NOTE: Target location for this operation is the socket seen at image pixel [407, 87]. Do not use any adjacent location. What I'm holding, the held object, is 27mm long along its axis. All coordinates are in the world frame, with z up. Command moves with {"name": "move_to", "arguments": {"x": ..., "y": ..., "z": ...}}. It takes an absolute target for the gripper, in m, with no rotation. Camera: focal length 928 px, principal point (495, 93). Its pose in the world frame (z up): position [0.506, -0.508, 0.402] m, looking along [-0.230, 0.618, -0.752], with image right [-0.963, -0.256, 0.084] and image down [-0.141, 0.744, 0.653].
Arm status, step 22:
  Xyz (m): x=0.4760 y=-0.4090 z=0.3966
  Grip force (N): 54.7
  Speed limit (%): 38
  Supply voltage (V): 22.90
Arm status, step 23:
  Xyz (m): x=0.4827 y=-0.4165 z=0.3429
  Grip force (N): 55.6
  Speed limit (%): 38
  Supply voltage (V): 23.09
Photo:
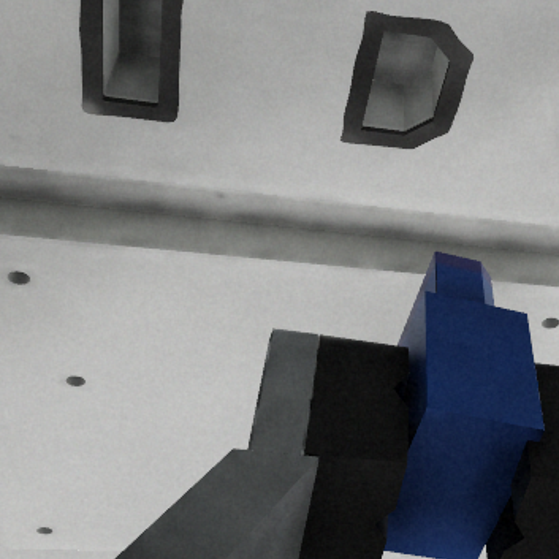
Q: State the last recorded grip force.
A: 55.6 N
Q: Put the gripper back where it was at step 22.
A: {"name": "move_to", "arguments": {"x": 0.4760, "y": -0.4090, "z": 0.3966}}
